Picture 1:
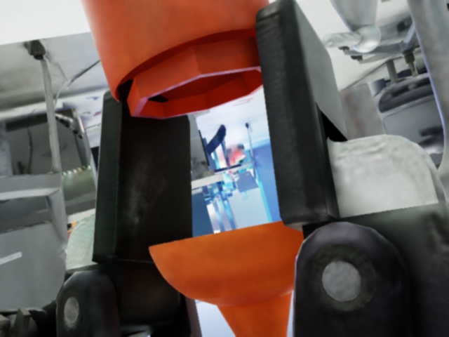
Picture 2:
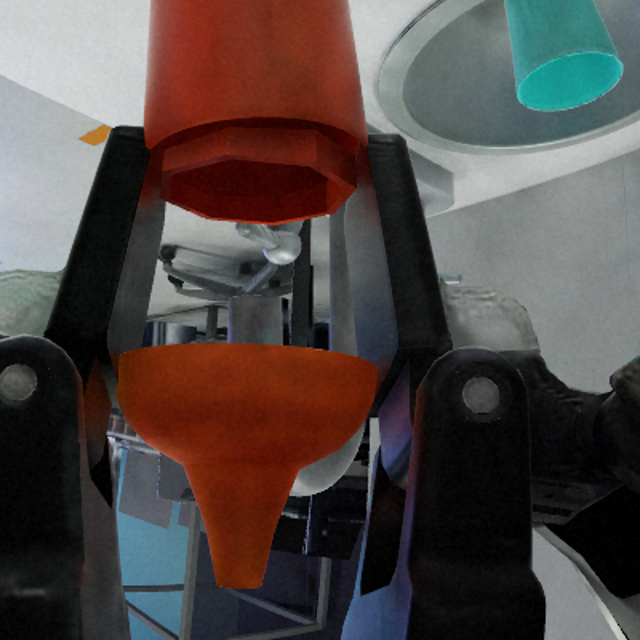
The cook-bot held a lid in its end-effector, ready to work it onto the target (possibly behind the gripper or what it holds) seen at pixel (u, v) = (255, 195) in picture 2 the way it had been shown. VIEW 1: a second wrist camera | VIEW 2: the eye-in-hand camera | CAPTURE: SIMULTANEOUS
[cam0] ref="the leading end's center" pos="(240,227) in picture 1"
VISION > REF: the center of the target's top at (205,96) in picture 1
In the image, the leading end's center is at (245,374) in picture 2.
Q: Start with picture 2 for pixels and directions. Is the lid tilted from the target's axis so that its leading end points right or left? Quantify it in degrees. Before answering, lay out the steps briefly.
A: Leading end at (245,374)
20 mm back along its center line: (233,519)
If it were straight, that would be at (236,517)
The difference has a component of 2.7 px left
At about 8.04 px/mm, that's 2.7 / 8.04 = 0.3 mm
Its tail end leans asin(0.3 / 20) = 1° that way, so its leading end points right
Answer: right, 1°

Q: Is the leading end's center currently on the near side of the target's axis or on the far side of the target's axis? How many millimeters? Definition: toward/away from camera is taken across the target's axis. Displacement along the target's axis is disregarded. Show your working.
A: Picture 2: leading end at (245,374), target at (255,195)
Picture 1: leading end at (240,227), target at (205,96)
Let g be the gap along the axis, d the offset away from picture 2's camera, and s the offset to the right in picture 2
s ≈ -0.1 mm
In picture 2 it looks 24.7 mm out along the axis: 0.94 g + 0.35 d = 24.7
In picture 1 it looks -0.1 mm across the axis (right is positive): 0.51 d + 0.86 s = -0.1
Solving: g = 26.3 mm, d = 0.0 mm
Answer: 0.0 mm

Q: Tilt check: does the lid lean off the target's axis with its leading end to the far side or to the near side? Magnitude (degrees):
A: far side, 10°

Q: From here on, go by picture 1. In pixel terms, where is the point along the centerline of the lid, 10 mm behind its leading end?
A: (249,279)

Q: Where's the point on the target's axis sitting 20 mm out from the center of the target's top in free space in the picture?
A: (232,194)

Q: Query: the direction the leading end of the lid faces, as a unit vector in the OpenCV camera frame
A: [-0.16, -0.97, 0.16]

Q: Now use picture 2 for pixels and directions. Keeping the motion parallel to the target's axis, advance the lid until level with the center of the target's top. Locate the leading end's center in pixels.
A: (254,194)

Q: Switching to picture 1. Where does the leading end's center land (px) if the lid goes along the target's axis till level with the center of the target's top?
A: (204,96)
